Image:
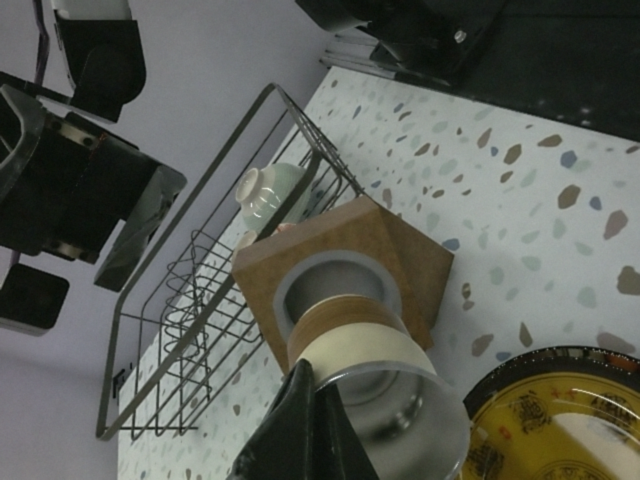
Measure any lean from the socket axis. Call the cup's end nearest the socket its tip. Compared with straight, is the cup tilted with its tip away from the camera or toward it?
It's tilted with its tip toward the camera.

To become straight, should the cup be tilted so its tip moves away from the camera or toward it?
It should be tilted so its tip moves away from the camera.

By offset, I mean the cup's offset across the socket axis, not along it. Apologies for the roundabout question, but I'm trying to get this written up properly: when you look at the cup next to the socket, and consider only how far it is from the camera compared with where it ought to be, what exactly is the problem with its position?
It's too far from the camera

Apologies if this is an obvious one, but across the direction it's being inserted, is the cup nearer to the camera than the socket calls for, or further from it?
further
